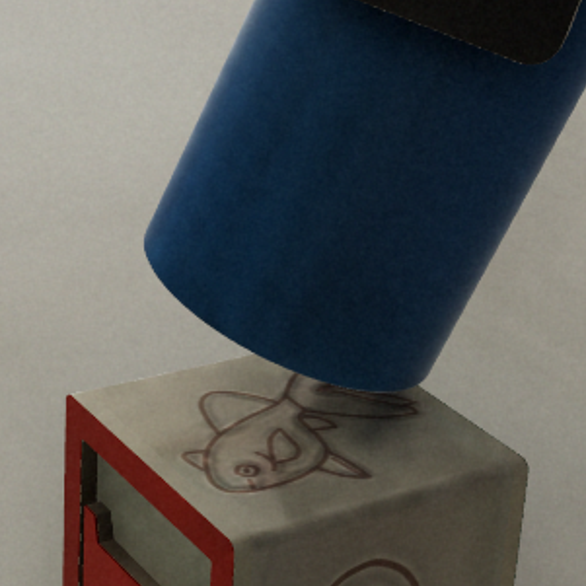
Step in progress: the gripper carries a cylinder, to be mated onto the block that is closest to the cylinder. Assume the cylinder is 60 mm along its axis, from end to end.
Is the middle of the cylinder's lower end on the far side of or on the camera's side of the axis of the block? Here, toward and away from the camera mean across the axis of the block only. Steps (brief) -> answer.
Leading end at [286, 303], block at [292, 424]
Gap along the axis ≈ 7.3 mm
Pushed straight on, it lands at [282, 375]
Its miss has a component of 47.7 px away from the camera
Scale that way ≈ 4.88 px/mm
Offset = 47.7 / 4.88 = 9.8 mm
Answer: Far side
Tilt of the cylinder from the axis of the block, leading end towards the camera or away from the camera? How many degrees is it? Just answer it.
1° towards
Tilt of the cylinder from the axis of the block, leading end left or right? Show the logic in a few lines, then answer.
Leading end at [286, 303]
20 mm back along its center line: [383, 115]
If it were straight, that would be at [300, 94]
The difference has a component of 83.9 px right
At about 11.36 px/mm, that's 83.9 / 11.36 = 7.4 mm
Its top leans asin(7.4 / 20) = 22° that way, so its leading end points left
Answer: Left
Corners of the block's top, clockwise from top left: [62, 389], [339, 331], [532, 460], [234, 543]
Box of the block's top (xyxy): [62, 331, 532, 543]
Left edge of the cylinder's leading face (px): [141, 239]
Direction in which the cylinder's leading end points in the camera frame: [-0.43, 0.84, 0.34]
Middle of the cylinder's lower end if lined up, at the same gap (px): [298, 349]
